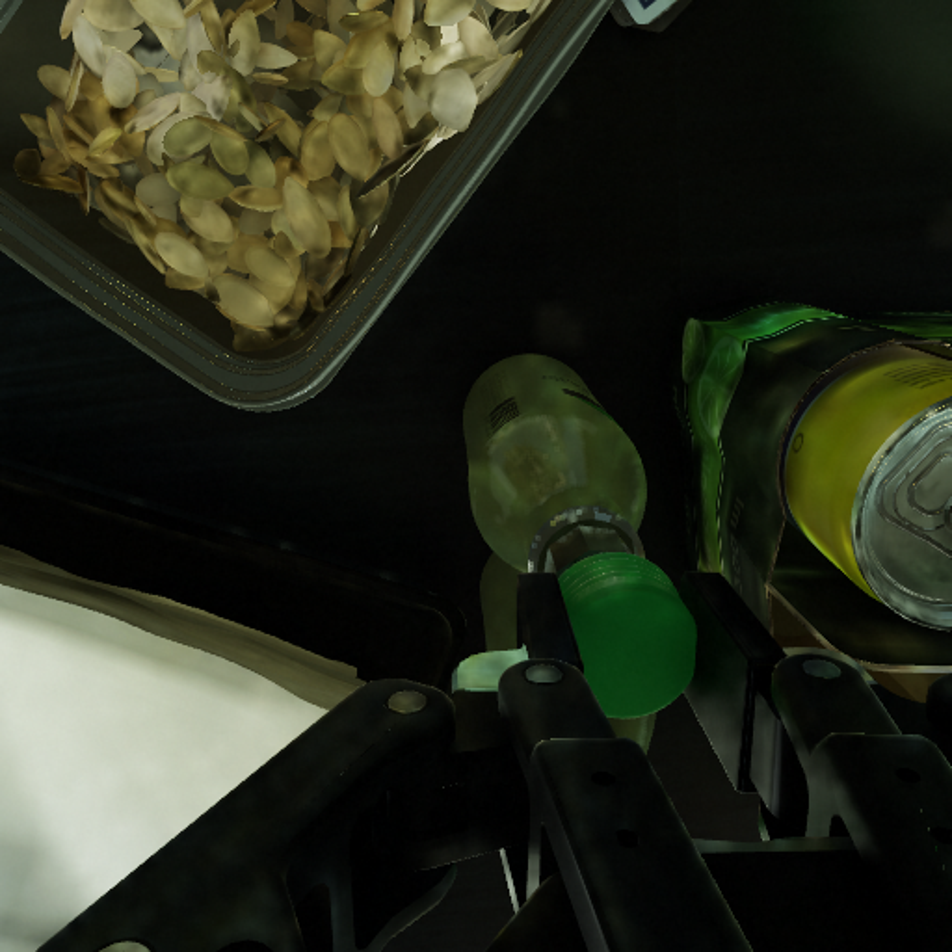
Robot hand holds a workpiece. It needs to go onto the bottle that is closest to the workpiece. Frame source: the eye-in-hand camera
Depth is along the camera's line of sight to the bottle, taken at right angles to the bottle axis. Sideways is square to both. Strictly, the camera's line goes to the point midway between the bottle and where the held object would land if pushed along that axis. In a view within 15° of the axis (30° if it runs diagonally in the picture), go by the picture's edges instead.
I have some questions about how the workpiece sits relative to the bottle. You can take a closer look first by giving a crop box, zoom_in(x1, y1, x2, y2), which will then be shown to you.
zoom_in(460, 510, 680, 730)
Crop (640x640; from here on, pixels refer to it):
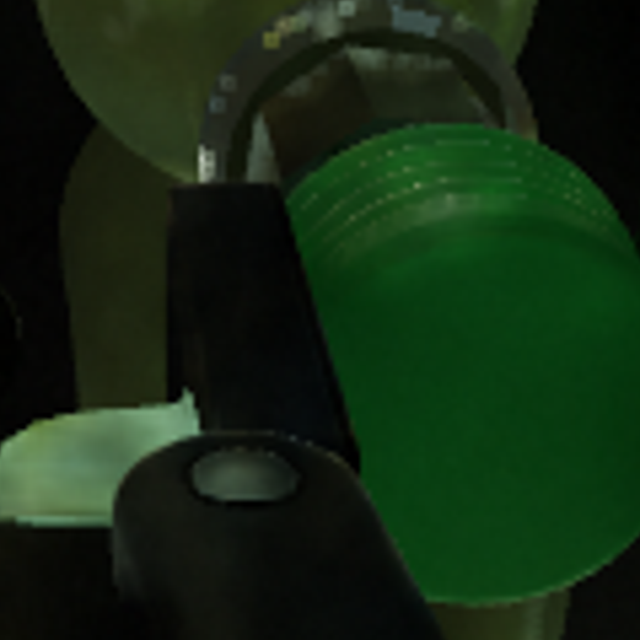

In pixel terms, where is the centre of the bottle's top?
(406, 250)

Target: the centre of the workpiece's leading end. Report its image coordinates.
(435, 301)

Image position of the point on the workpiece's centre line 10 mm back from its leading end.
(464, 364)

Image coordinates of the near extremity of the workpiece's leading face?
(366, 132)

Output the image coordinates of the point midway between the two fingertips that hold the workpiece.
(453, 317)

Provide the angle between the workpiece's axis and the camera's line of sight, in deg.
25

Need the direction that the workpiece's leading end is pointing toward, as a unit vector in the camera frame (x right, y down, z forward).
[-0.04, -0.24, 0.97]

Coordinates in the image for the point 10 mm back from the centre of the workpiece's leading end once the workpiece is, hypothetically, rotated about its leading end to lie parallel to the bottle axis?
(463, 370)

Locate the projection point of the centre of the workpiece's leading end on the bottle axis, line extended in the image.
(437, 325)

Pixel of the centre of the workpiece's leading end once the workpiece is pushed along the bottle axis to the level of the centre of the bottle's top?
(404, 227)

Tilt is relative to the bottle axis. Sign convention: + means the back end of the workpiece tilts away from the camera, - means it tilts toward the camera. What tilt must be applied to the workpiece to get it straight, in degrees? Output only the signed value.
+2

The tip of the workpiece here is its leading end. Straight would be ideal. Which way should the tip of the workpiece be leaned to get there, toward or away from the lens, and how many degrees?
Toward the lens, 2°

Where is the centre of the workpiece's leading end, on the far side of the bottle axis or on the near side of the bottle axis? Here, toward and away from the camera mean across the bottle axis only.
near side

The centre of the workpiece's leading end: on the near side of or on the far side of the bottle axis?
near side
